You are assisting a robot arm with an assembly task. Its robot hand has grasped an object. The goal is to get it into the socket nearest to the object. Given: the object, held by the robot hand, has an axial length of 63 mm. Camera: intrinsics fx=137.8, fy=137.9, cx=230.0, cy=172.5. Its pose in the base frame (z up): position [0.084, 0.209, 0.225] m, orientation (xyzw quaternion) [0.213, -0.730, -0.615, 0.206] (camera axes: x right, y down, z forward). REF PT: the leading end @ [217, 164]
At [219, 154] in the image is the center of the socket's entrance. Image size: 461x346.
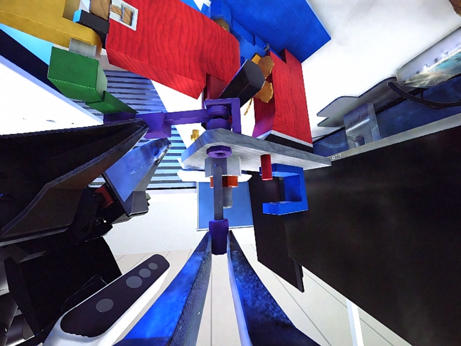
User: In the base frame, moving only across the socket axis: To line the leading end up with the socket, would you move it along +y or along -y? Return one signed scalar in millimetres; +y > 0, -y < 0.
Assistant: -5.0
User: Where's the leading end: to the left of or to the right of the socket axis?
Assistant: left
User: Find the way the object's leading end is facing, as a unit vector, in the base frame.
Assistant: [0.01, 0.00, -1.00]
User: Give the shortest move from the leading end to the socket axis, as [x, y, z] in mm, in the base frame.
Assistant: [0.4, -5.0, 0.0]
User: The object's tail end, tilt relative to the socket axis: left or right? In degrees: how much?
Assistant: right, 1 degree
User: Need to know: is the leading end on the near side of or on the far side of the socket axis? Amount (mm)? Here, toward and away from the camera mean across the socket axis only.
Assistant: Unclear from this view: probably between 3.0 mm to the near side and 9.0 mm to the far side. A closer look or another angle would help.
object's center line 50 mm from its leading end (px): [219, 231]
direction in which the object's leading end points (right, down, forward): [-0.05, -0.99, 0.15]
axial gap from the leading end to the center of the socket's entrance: 6.6 mm
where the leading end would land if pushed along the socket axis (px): [216, 156]
